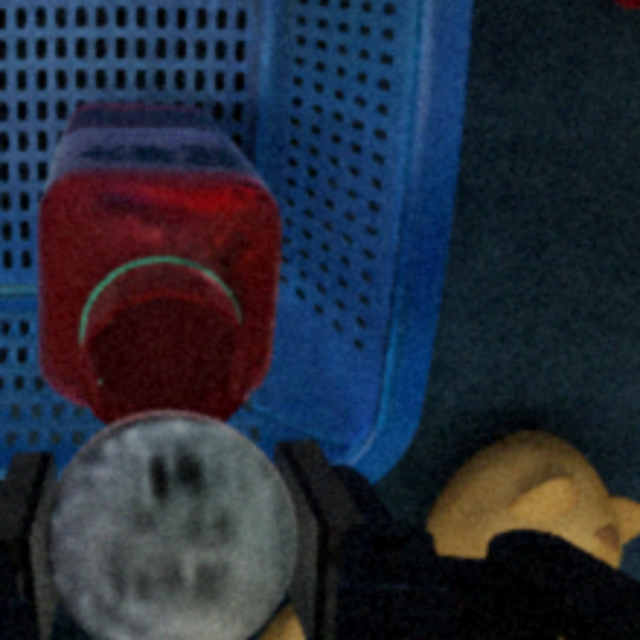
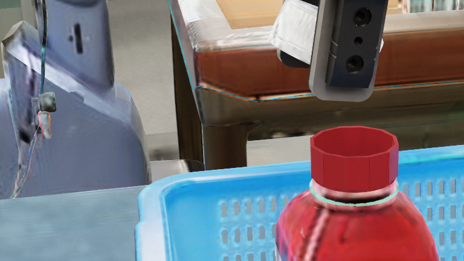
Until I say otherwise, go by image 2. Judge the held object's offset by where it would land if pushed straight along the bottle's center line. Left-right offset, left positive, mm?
14 mm
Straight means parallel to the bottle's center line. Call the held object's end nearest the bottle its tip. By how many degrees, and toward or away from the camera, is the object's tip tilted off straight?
8 degrees, toward the camera.
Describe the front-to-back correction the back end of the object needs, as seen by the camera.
Leaning toward the camera
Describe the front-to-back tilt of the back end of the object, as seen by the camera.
Leaning away from the camera
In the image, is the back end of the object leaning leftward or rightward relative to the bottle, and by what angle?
Rightward, 25°
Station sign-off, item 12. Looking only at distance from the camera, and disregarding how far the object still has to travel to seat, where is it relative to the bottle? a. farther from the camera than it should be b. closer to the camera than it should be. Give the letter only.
b
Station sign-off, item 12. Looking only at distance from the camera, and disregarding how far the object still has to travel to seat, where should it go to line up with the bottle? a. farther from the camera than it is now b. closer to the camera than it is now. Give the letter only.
a
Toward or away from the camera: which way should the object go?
Away from the camera
